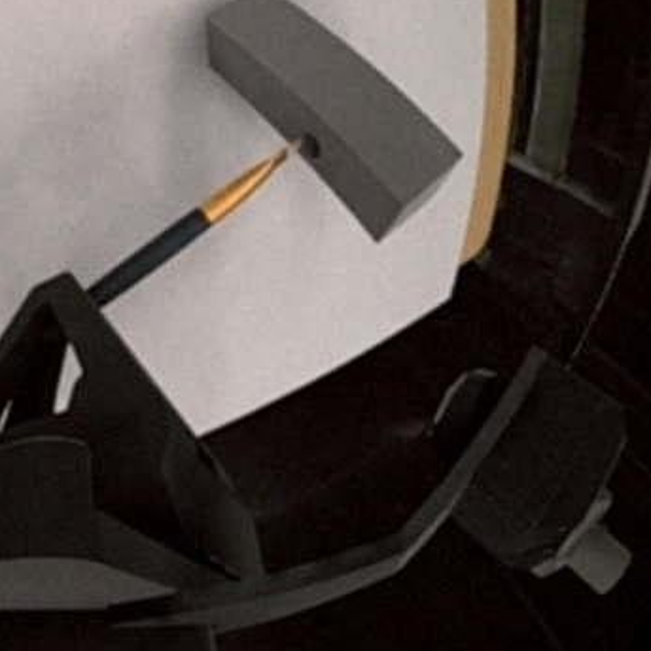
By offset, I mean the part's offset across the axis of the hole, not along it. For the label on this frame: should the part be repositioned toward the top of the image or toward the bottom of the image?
Bottom
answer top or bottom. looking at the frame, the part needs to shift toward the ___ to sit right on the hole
bottom
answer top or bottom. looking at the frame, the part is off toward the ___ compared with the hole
top
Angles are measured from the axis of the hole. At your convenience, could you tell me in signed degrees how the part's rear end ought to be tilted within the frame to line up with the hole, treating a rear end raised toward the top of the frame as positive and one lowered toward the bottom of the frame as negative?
+4°
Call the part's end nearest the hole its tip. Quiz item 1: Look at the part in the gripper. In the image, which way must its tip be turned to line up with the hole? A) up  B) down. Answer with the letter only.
B
